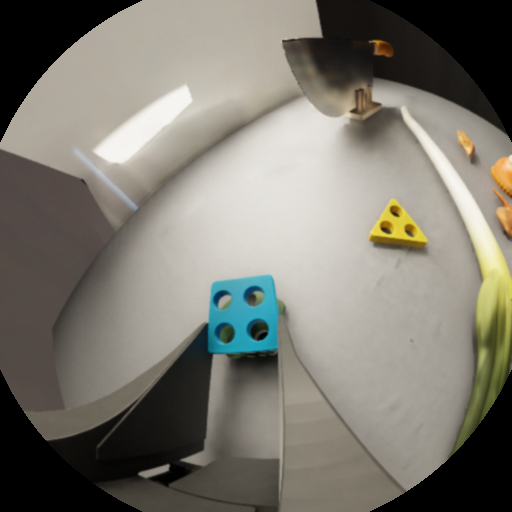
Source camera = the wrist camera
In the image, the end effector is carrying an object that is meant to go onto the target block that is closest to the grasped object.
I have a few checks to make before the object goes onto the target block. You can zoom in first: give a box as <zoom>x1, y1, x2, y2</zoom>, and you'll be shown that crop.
<zoom>150, 220, 300, 370</zoom>
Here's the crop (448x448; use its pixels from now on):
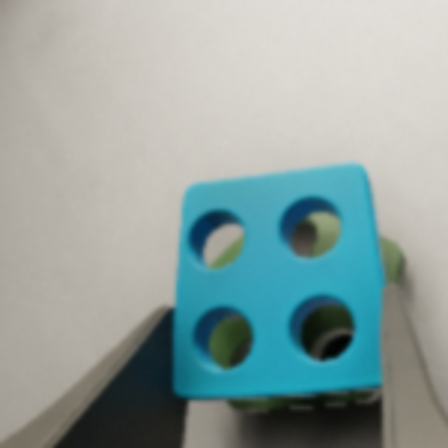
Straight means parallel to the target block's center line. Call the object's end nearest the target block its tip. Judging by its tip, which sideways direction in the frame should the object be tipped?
Right
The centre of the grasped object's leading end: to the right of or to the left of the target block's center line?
right
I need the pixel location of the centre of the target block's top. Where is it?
(293, 306)
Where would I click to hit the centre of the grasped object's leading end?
(283, 287)
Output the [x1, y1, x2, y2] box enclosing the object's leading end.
[187, 172, 401, 401]
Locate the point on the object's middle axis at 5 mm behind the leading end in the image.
(276, 282)
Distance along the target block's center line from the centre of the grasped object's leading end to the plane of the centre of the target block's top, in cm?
1.11 cm
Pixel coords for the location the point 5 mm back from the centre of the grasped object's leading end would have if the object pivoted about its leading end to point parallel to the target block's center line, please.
(274, 282)
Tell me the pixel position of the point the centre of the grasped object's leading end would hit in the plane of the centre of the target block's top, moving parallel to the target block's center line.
(299, 298)
